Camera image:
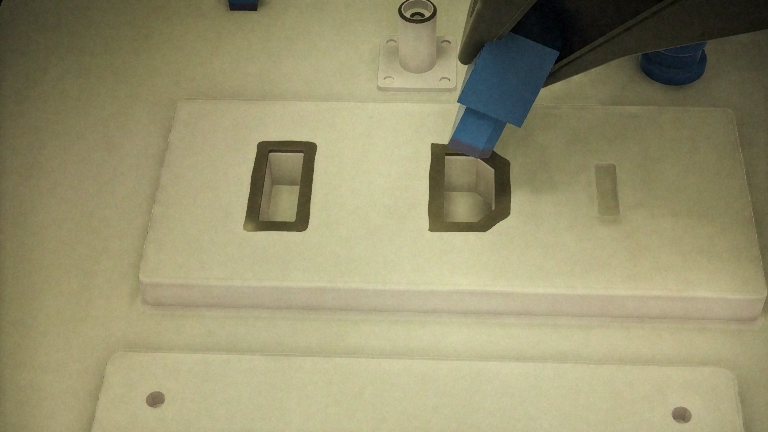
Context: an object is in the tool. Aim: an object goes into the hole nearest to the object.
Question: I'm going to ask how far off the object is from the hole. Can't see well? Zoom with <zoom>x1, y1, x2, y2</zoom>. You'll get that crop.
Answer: <zoom>300, 0, 660, 360</zoom>
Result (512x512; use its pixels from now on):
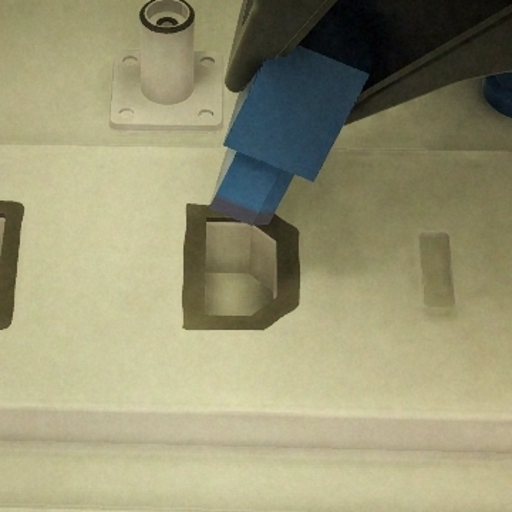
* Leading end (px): (245, 190)
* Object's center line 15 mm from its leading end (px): (290, 98)
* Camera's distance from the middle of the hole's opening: 25.4 cm
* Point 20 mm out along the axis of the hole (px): (245, 162)
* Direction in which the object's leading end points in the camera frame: [-0.35, 0.76, 0.55]
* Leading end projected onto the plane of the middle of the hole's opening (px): (242, 266)
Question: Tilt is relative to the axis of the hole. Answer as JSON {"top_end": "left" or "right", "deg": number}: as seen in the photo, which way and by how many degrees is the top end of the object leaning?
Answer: {"top_end": "right", "deg": 21}
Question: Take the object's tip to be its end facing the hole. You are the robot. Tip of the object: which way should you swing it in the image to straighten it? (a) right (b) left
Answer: a
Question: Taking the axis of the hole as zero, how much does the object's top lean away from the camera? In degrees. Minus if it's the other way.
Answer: 14
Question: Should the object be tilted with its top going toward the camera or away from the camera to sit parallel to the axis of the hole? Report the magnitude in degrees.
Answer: Toward, 14°
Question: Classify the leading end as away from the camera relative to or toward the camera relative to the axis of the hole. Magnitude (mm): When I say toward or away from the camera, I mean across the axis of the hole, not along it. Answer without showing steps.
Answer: 0 mm
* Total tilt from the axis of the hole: 25°
